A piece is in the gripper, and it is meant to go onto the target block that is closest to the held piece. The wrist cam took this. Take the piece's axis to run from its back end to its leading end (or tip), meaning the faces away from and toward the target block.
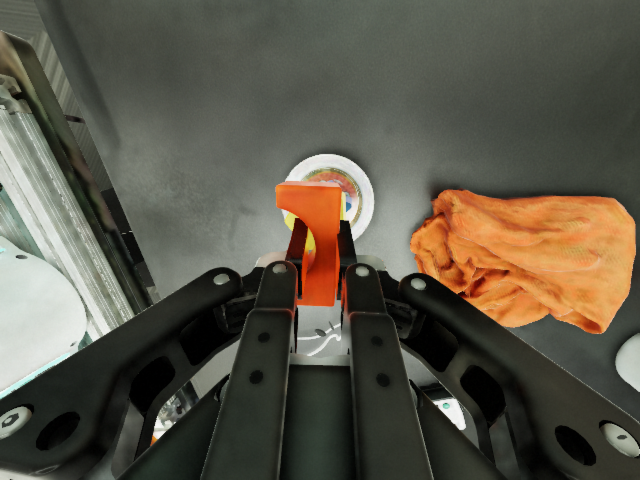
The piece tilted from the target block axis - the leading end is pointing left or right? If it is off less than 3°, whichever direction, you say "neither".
left
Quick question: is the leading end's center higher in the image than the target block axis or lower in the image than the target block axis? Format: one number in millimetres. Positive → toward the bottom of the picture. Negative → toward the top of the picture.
+5.5
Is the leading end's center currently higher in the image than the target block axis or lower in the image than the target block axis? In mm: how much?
lower, 5.5 mm
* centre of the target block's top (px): [315, 220]
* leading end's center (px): [310, 233]
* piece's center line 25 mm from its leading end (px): [307, 248]
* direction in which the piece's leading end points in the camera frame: [0.02, -0.30, 0.95]
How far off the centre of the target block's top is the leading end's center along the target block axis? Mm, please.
Unclear when looking along the axis: roughly 4 to 21 mm. A side view would help.
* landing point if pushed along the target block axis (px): [314, 228]
